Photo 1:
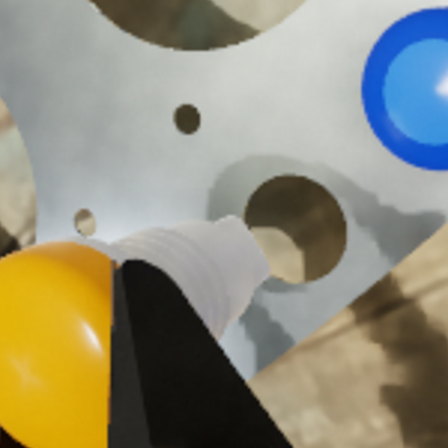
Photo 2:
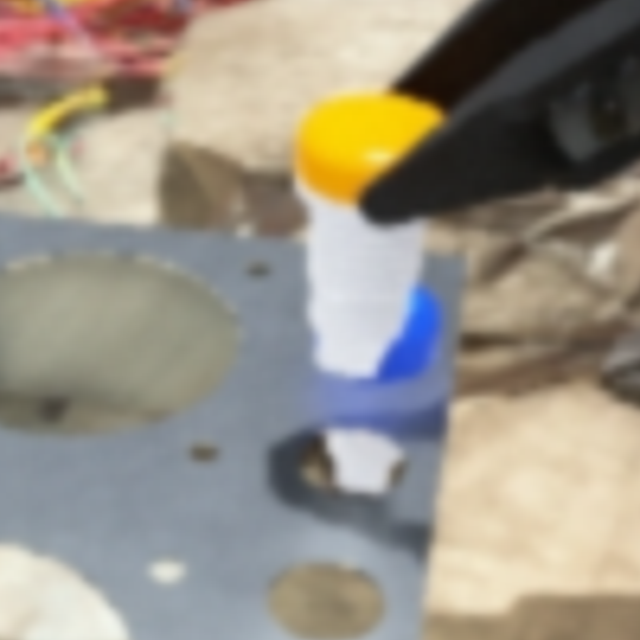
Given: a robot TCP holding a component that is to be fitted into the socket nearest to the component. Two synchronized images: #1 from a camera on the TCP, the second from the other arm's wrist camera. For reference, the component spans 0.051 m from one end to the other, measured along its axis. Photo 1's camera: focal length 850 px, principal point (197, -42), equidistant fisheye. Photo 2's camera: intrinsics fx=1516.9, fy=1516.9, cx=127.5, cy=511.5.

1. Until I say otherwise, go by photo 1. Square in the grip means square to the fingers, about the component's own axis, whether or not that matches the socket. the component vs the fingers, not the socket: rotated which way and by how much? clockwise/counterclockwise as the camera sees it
clockwise, 14°
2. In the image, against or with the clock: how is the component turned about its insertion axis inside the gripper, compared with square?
with the clock
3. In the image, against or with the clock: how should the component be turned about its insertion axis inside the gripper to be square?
against the clock
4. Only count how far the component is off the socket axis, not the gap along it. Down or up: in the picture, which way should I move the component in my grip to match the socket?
down
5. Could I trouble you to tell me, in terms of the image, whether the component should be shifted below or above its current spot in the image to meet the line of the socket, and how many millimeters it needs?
Below, 1.2 mm
